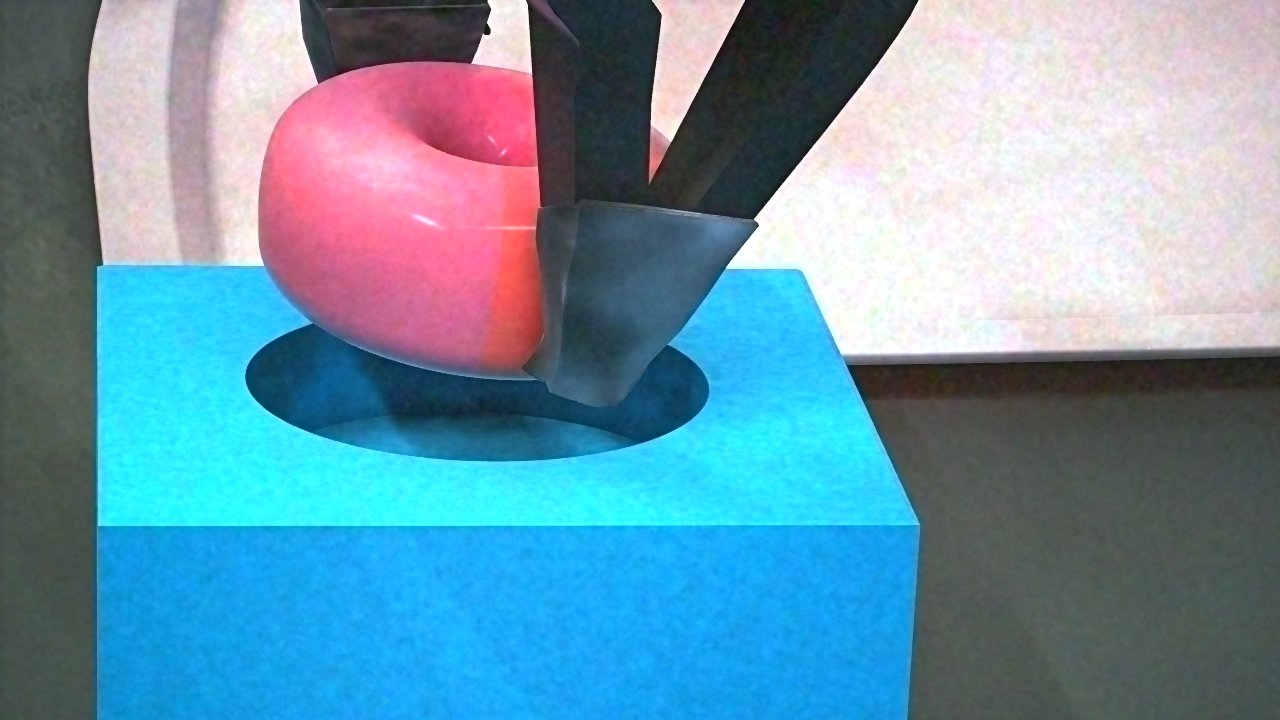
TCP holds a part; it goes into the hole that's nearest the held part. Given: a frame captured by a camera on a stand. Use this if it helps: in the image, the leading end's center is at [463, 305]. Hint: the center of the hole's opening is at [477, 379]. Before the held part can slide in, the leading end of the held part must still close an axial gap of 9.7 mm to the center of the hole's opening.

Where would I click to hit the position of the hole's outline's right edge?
[709, 387]
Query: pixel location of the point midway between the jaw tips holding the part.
[480, 297]
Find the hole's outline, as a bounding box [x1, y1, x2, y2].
[245, 305, 707, 461]
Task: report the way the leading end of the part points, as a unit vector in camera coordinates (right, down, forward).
[-0.17, 0.90, 0.40]
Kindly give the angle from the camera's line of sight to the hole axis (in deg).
70 degrees
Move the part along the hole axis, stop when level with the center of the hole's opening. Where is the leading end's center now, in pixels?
[461, 373]
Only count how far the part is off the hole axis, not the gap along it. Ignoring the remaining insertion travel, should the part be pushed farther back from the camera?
No.
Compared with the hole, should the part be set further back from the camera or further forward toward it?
Further forward
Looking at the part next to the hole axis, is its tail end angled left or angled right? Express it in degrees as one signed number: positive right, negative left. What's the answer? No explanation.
+7
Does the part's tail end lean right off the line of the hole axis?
Yes
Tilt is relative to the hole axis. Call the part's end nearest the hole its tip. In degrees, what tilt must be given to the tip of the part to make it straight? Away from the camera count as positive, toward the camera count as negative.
-5°
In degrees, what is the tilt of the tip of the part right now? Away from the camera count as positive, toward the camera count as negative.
+5°
